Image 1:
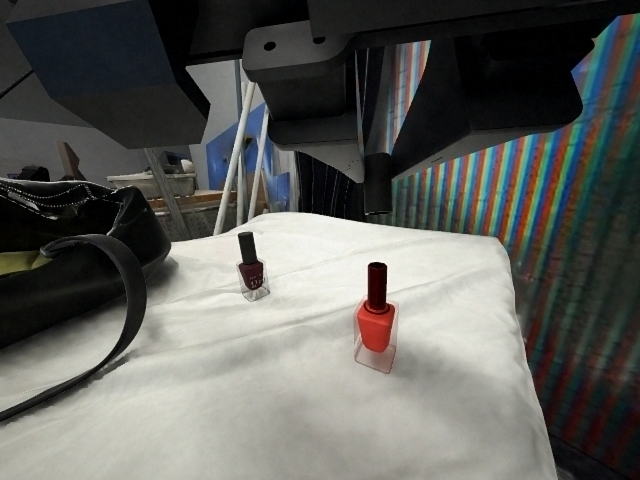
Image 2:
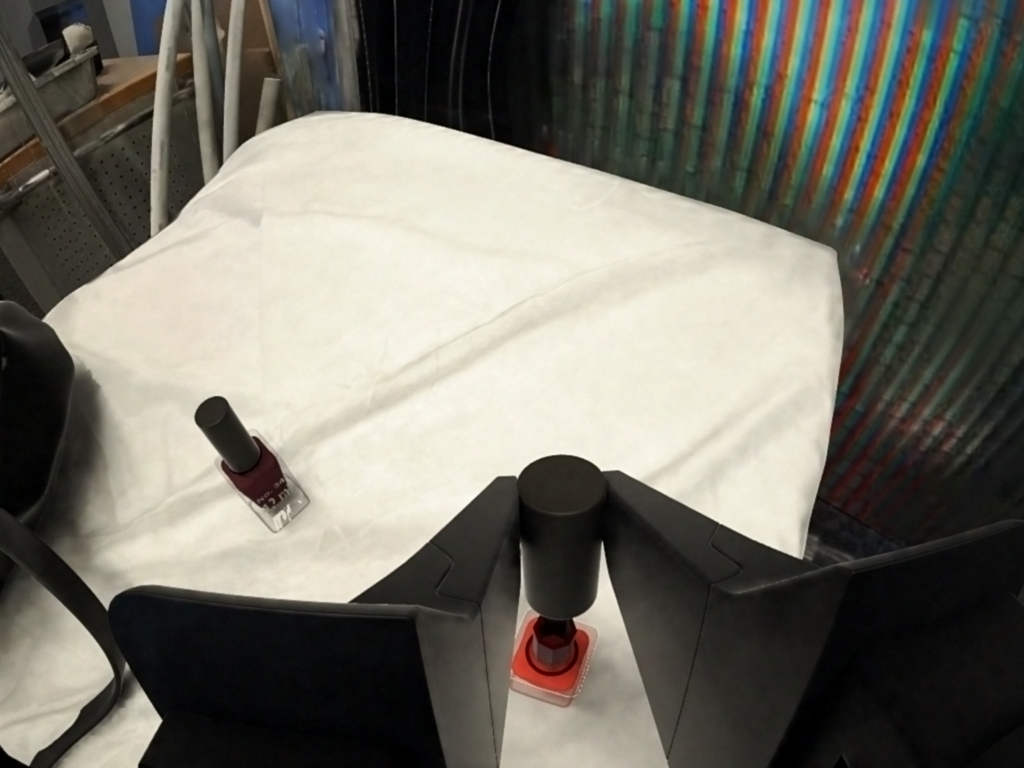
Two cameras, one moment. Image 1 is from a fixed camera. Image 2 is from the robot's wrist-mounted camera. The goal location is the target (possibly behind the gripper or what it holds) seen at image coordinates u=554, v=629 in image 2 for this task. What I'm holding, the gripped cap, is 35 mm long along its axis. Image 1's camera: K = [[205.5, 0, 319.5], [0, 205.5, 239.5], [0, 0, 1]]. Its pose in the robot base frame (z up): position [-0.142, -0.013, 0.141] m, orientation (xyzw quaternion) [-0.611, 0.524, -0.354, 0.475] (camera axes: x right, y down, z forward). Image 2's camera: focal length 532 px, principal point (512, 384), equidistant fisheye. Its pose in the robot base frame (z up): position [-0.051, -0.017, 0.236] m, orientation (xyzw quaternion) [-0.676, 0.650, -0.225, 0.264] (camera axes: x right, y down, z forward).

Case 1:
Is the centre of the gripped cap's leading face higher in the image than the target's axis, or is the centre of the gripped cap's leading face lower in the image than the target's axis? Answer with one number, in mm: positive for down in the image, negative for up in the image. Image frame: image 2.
-0.6
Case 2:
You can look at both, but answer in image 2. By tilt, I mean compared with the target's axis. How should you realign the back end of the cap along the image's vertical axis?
Tilt it down
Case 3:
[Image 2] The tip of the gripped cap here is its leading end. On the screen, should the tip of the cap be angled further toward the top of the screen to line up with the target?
Yes
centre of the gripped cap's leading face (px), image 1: (378, 213)
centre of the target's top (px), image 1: (377, 265)
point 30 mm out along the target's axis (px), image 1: (378, 221)
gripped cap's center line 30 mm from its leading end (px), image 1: (376, 165)
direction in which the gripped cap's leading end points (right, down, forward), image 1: [0.04, 1.00, 0.00]
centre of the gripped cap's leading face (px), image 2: (560, 590)
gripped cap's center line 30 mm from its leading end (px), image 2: (561, 499)
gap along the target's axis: 35.1 mm
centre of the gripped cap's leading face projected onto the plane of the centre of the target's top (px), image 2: (555, 627)
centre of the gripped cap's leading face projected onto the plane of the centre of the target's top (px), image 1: (377, 265)
